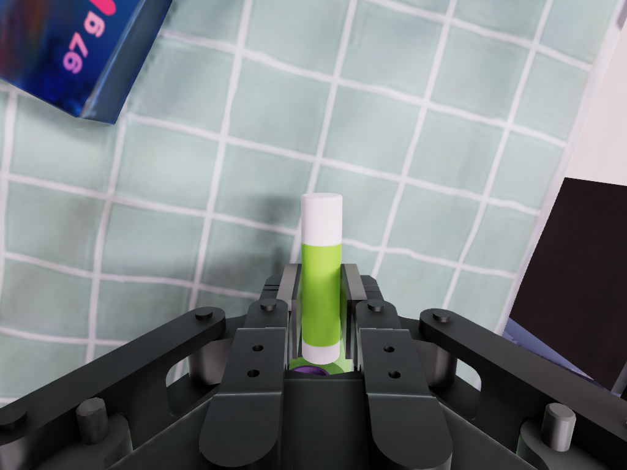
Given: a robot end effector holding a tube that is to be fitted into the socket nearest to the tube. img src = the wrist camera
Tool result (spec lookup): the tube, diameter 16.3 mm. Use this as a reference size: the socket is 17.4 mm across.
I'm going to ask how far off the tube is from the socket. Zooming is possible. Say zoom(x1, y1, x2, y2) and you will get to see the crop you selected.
zoom(210, 200, 460, 450)
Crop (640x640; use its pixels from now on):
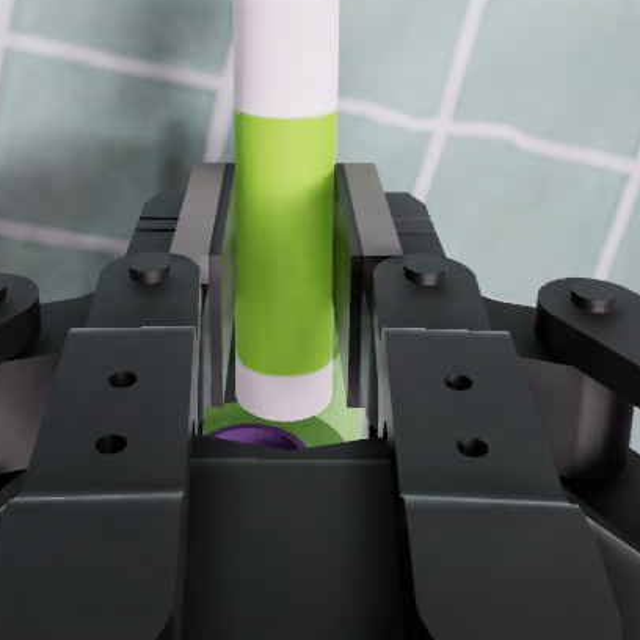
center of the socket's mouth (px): [249, 459]
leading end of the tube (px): [283, 396]
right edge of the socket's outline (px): [302, 459]
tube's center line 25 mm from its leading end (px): [284, 259]
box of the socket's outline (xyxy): [196, 428, 302, 494]
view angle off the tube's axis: 60°
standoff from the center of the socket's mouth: 7.3 mm
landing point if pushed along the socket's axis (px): [283, 434]
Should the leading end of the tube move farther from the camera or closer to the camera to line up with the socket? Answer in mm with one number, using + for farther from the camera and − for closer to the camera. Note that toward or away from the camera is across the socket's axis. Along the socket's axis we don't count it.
-6.9
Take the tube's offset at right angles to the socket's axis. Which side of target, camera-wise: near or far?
Far.
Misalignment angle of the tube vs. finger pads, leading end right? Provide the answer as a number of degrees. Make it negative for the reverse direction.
0
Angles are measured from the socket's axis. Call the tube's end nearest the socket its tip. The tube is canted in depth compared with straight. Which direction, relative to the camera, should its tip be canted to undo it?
Away from the camera
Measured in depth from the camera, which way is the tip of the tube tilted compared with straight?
Toward the camera
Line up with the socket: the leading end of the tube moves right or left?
left
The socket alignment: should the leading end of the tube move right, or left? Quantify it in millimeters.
5.7 mm left
